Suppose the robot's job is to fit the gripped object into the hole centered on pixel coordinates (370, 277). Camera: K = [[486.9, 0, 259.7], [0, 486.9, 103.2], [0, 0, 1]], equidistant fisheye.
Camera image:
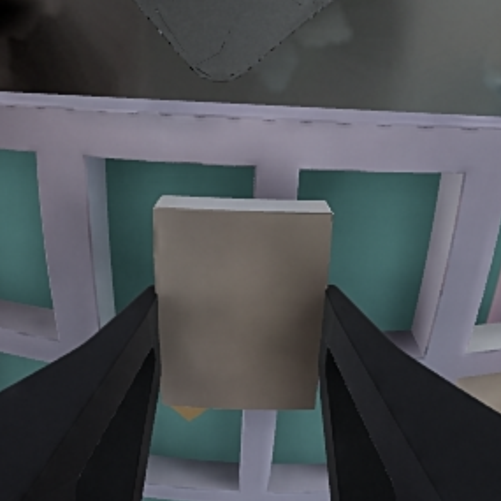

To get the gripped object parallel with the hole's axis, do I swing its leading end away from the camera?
No
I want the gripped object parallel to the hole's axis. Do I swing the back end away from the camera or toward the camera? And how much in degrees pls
Away, 6°
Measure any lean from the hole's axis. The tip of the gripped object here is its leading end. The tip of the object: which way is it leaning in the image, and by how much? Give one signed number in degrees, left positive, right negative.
2°
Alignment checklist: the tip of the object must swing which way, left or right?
right
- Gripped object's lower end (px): (240, 302)
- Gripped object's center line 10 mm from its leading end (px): (239, 322)
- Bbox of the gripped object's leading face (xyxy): [161, 194, 326, 387]
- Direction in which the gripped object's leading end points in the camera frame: [-0.01, -0.07, 1.00]
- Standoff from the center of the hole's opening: 6 mm
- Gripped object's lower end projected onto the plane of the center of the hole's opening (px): (241, 290)
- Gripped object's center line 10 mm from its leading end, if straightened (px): (239, 326)
